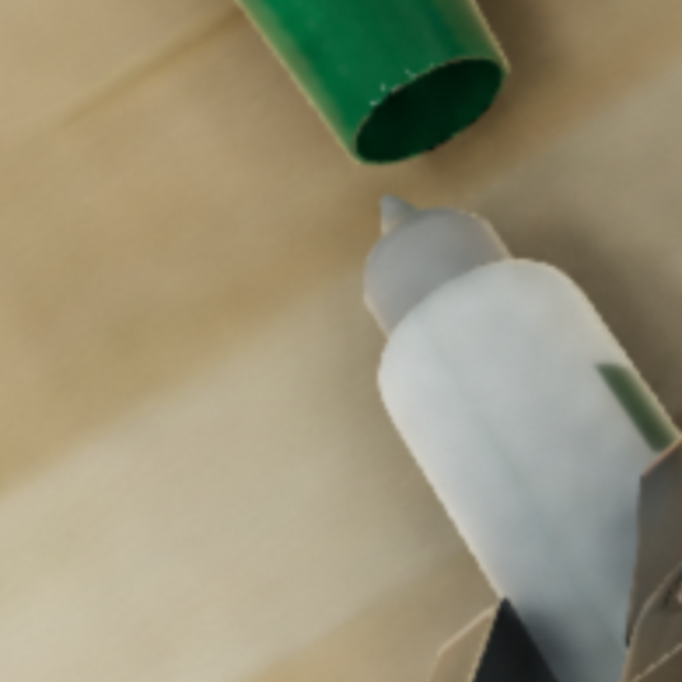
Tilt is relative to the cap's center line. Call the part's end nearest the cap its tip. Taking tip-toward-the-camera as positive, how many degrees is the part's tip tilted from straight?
-14 degrees
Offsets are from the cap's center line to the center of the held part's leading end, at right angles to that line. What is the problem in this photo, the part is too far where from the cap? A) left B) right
A
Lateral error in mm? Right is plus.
-6.7 mm
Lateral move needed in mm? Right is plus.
6.7 mm
